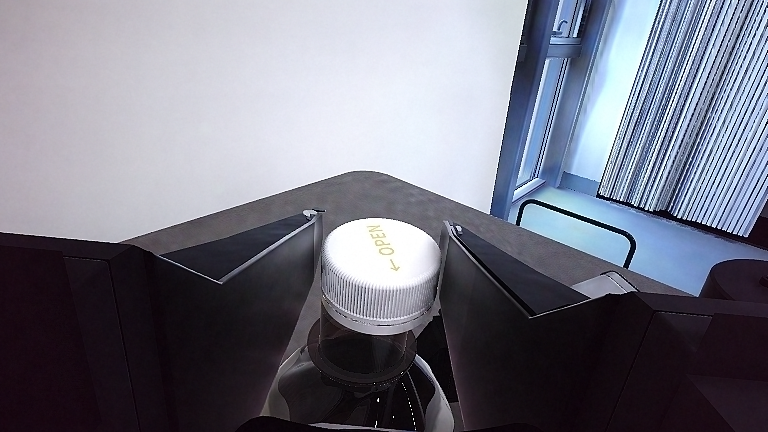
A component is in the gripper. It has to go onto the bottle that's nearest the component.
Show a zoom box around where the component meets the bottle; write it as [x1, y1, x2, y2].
[290, 200, 460, 370]
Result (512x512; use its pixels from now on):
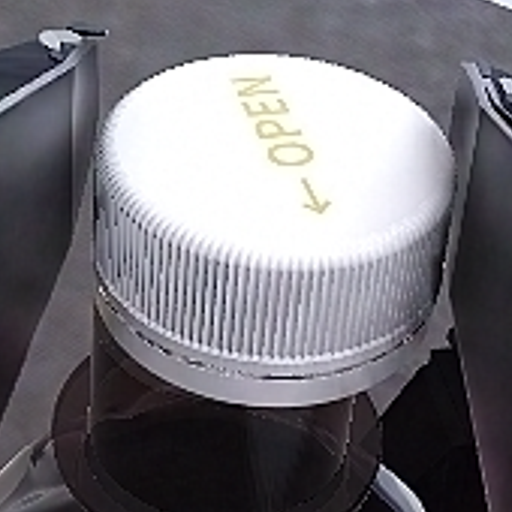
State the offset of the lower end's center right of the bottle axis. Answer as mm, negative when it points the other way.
2.7
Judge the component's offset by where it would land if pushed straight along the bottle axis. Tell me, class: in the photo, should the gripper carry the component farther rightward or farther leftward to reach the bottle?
It should carry it farther leftward.
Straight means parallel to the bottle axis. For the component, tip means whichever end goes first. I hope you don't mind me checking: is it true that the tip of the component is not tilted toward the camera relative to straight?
Yes
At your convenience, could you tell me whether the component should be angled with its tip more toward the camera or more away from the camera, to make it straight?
Toward
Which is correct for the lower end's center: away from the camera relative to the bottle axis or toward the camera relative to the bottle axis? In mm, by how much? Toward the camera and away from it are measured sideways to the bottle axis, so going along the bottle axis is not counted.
Toward, 0.2 mm
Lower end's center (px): (264, 282)
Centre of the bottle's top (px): (231, 310)
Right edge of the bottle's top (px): (367, 324)
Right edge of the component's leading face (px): (433, 298)
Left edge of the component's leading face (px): (96, 266)
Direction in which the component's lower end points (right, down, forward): [-0.08, 0.86, 0.50]
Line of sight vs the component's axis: 49 deg
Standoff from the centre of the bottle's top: 3.6 mm
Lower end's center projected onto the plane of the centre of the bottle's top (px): (261, 314)
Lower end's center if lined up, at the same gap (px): (234, 277)
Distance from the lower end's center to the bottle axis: 2.7 mm
